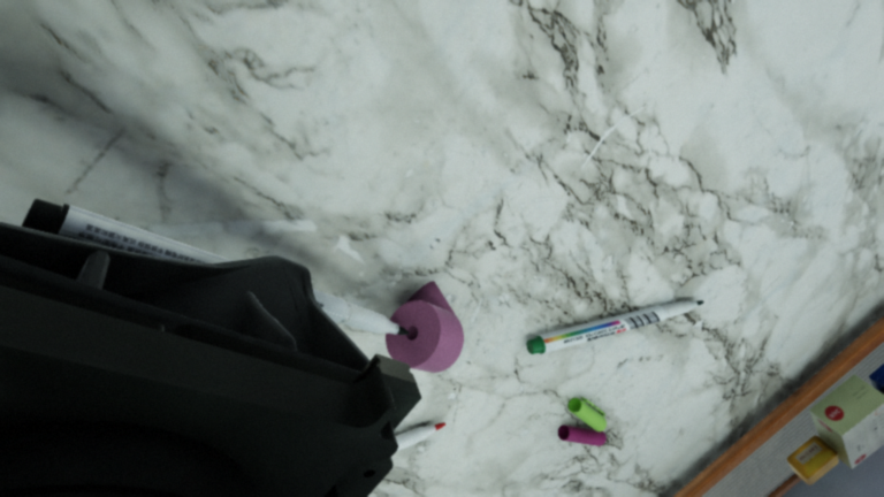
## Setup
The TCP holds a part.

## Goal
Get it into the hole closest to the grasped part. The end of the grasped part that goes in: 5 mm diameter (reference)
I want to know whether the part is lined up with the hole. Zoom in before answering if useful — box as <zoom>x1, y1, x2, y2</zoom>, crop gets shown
<zoom>340, 260, 460, 380</zoom>
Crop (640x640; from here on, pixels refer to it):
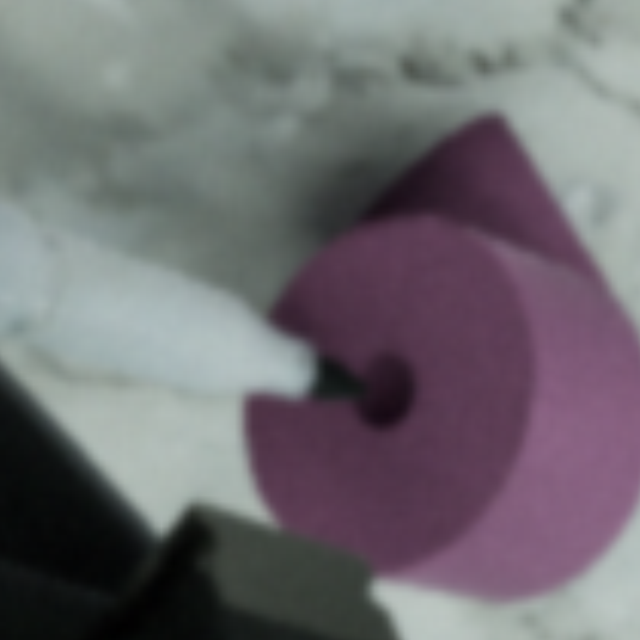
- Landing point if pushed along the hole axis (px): (382, 397)
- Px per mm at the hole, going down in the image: 12.3
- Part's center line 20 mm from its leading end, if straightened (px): (213, 346)
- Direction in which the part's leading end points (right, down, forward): [0.70, 0.34, 0.63]
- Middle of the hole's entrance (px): (384, 391)
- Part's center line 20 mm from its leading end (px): (172, 330)
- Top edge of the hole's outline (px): (395, 354)
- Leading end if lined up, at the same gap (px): (366, 385)
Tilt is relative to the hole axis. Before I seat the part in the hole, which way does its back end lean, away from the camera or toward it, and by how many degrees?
Away from the camera, by 14 degrees.
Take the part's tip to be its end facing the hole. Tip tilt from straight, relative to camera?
14° toward the camera.
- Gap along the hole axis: 2.7 mm
